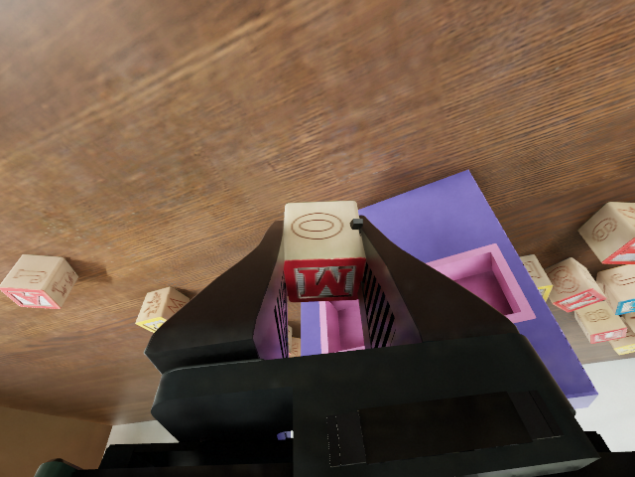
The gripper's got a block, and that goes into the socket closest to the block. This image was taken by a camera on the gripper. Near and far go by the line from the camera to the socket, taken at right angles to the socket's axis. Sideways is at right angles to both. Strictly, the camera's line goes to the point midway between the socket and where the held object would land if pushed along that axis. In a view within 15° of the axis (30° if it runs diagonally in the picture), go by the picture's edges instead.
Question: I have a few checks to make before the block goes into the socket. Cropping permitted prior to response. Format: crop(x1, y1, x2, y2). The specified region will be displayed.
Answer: crop(230, 160, 460, 390)
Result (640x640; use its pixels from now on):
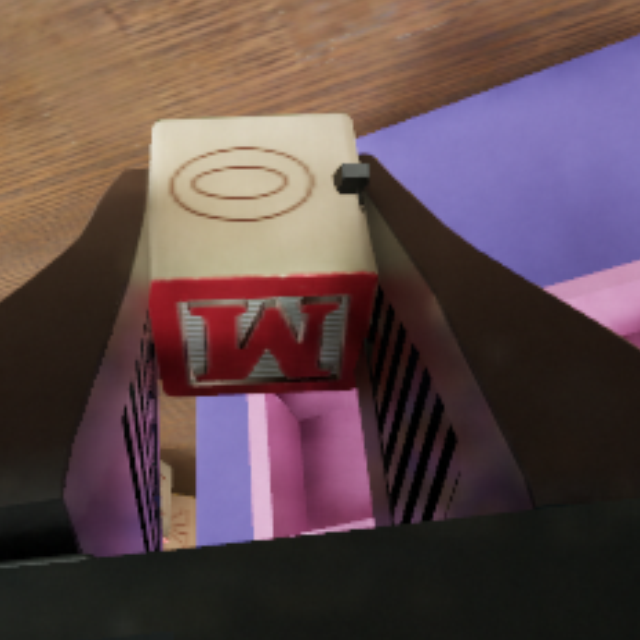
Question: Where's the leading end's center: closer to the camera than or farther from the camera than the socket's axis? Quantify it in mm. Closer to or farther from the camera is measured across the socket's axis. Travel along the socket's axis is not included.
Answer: Farther, 5 mm
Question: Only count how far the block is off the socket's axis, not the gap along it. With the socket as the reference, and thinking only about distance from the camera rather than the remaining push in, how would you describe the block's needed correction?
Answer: Closer to the camera
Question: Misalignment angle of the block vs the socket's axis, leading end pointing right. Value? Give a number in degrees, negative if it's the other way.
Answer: -21
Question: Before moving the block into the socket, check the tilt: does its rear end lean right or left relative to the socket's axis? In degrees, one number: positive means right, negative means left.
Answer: 21
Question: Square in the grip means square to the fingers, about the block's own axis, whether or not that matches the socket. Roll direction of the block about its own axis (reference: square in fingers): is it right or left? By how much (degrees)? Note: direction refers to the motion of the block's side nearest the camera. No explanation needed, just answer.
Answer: 0°
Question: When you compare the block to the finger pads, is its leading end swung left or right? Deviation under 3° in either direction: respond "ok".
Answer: ok
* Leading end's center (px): [257, 313]
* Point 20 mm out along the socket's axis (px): [303, 392]
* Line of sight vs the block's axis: 34°
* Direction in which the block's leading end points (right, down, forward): [0.02, 0.65, 0.76]
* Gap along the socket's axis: 38 mm
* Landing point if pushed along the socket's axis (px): [341, 409]
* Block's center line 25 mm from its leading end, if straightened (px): [182, 226]
